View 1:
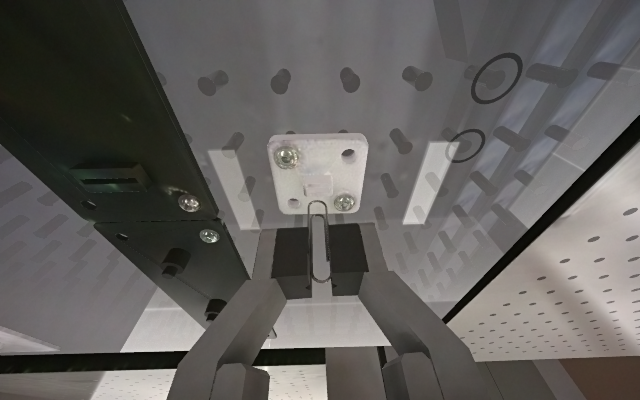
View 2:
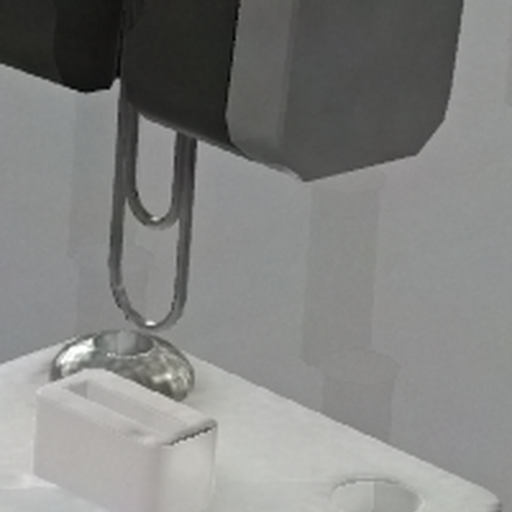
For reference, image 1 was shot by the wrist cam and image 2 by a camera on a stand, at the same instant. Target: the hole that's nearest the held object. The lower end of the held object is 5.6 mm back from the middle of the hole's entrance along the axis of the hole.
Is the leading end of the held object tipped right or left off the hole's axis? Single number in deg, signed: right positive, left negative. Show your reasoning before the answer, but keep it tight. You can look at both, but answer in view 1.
Leading end at (317, 200)
30 mm back along its center line: (319, 268)
If it were straight, that would be at (317, 267)
The difference has a component of 1.9 px right
At about 3.39 px/mm, that's 1.9 / 3.39 = 0.6 mm
Its rear end leans asin(0.6 / 30) = 1° that way, so its leading end points left
So: -1
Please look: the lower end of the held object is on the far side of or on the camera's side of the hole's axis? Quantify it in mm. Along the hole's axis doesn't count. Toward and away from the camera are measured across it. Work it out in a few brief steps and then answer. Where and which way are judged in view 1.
View 1: leading end at (317, 200), hole at (318, 190)
View 2: leading end at (144, 332), hole at (126, 406)
Let g be the gap along the axis, d the offset away from view 1's camera, and s the offset to the right in view 1
s ≈ -0.5 mm
In view 1 it looks 4.0 mm out along the axis: 0.62 g + 0.79 d = 4.0
In view 2 it looks 5.1 mm out along the axis: 0.91 g + 0.29 d + 0.28 s = 5.1
Solving: g = 5.5 mm, d = 0.7 mm
So: 0.7 mm to the far side
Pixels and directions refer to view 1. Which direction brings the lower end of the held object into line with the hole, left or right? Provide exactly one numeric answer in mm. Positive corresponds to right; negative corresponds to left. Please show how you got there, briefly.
Leading end at (317, 200), hole at (318, 190)
Gap along the axis ≈ 5.6 mm
Pushed straight in, it lands at (317, 191)
Its miss has a component of 1.2 px left
Scale that way ≈ 2.36 px/mm
Offset = 1.2 / 2.36 = 0.5 mm
So: 0.5
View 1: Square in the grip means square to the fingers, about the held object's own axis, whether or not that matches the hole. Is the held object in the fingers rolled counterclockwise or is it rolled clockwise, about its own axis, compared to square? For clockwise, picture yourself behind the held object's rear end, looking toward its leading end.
Clockwise
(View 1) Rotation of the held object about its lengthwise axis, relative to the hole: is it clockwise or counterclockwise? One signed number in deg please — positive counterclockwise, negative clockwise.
-4
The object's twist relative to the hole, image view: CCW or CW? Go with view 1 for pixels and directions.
CW
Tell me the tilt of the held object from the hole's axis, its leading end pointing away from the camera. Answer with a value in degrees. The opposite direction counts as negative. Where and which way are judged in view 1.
-1
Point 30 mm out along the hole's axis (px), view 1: (319, 249)
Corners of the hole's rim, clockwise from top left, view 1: (306, 188), (329, 187), (329, 192), (307, 192)
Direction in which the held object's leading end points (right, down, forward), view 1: [-0.04, -0.67, 0.74]
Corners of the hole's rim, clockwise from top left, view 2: (64, 387), (88, 379), (188, 424), (165, 433)
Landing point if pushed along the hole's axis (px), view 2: (139, 405)
